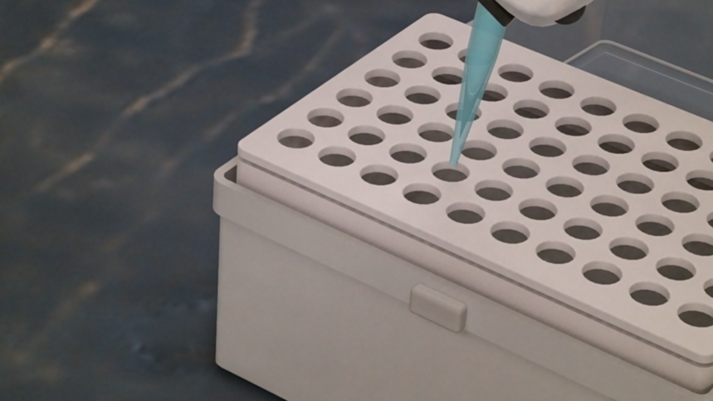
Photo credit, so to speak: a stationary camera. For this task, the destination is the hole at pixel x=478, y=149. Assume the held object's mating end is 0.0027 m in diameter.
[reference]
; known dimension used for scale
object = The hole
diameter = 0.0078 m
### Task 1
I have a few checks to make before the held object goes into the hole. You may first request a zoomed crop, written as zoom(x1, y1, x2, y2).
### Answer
zoom(340, 0, 570, 230)
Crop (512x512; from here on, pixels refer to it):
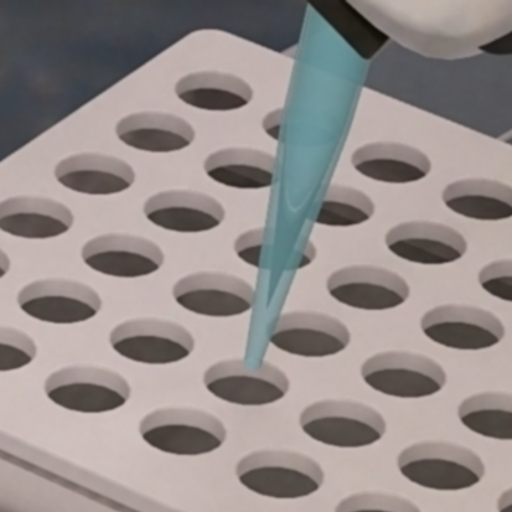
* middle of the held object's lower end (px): (252,364)
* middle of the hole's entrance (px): (308,333)
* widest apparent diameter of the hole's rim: 83 px
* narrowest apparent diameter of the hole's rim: 45 px
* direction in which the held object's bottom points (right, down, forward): [-0.15, 0.68, 0.72]
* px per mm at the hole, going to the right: 10.7
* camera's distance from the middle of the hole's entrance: 48.3 cm
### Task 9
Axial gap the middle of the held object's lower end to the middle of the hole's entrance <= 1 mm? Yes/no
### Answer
yes
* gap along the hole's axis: 0 mm
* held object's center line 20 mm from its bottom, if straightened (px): (271,179)
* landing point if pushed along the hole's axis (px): (251,366)
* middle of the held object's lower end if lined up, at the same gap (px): (308,330)
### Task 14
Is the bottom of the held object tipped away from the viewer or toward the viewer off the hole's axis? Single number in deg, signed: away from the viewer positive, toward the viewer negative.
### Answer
11.6
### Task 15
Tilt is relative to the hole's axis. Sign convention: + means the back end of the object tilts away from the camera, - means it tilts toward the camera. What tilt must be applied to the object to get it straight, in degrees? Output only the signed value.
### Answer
+11.6
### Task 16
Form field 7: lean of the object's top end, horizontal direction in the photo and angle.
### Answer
Right, 6.2°
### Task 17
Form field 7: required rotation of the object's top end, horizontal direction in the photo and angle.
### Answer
Left, 6.2°
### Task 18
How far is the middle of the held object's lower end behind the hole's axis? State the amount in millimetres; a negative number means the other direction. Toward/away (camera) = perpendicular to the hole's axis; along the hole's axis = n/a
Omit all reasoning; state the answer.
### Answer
-7
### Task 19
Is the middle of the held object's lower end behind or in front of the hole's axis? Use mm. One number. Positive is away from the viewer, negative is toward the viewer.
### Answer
-7
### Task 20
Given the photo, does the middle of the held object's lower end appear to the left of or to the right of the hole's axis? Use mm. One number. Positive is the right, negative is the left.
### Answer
-5
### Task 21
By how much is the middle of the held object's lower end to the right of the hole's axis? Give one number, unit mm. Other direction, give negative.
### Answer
-5
